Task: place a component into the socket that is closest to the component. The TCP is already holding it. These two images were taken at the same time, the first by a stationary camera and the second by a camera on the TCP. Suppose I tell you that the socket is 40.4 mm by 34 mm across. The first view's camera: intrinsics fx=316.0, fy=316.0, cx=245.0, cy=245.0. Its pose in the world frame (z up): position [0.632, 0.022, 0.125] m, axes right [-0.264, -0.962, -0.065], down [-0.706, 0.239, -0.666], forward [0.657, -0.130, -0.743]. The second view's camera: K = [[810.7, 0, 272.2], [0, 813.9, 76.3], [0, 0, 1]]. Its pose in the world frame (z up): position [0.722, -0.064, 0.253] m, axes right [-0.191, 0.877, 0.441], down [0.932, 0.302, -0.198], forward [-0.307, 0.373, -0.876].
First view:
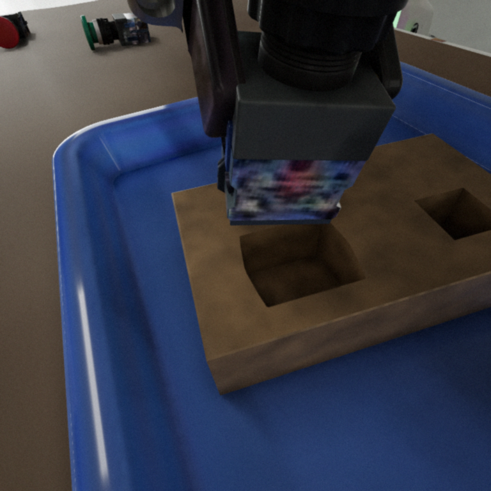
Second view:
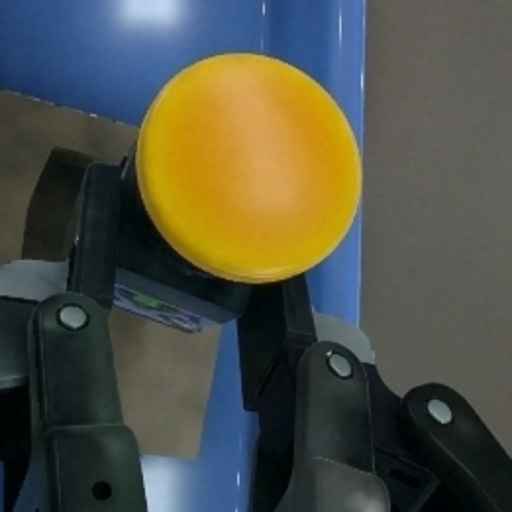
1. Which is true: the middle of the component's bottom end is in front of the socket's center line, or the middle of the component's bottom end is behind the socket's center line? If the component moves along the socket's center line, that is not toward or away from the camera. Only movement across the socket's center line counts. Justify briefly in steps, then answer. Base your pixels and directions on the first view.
The first view: leading end at (273, 190), socket at (298, 255)
The second view: leading end at (151, 255), socket at (103, 223)
Let g be the gap along the axis, d the offset away from the first view's camera, and s the offset to the right in the first view
s ≈ -9.2 mm
In the first view it looks 20.0 mm out along the axis: 0.64 g + 0.76 d + 0.05 s = 20.0
In the second view it looks 10.3 mm out along the axis: 0.25 g - 0.67 d - 0.69 s = 10.3
Solving: g = 27.0 mm, d = 4.2 mm
So: behind
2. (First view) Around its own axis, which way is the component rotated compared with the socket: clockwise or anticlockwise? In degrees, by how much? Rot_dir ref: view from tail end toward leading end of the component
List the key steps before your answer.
Across its leading end, its midline runs from (219, 190) to (325, 190)
Matched to the socket, that would run from (220, 197) to (322, 183)
So it's rolled about 10° clockwise
So: clockwise, 10°
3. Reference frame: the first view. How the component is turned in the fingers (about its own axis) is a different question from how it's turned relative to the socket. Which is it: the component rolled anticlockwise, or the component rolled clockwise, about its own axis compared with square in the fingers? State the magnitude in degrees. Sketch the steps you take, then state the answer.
Across its leading end, its midline runs from (219, 190) to (325, 190)
Square in the fingers, that would run from (220, 197) to (322, 183)
So it's rolled about 10° clockwise
So: clockwise, 10°
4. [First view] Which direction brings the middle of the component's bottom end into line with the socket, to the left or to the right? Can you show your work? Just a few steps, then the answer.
Leading end at (273, 190), socket at (298, 255)
Gap along the axis ≈ 26.7 mm
Pushed straight in, it lands at (273, 246)
Its miss has a component of 24.8 px to the left
Scale that way ≈ 2.7 px/mm
Offset = 24.8 / 2.7 = 9.2 mm
So: right
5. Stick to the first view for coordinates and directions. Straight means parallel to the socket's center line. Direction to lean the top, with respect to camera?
Away from the camera.
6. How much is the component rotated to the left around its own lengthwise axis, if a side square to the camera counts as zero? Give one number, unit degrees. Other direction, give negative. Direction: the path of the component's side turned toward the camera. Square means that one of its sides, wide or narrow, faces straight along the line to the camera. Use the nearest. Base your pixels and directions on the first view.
-19
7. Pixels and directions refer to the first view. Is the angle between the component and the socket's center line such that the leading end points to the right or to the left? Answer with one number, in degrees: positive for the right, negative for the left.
-11
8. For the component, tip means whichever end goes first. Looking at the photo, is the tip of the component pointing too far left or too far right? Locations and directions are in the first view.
It's pointing too far left.
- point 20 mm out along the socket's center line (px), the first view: (301, 215)
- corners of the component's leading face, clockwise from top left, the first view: (216, 159), (316, 161), (337, 224), (221, 226)
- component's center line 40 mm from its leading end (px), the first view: (307, 58)
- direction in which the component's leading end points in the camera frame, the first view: [-0.10, 0.56, 0.82]
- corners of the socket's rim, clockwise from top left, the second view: (45, 142), (185, 179), (159, 301), (10, 272)
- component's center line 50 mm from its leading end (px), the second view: (210, 201)
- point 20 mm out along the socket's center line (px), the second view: (123, 219)
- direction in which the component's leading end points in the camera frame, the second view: [-0.35, 0.39, 0.85]
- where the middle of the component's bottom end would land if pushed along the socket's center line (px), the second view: (120, 256)
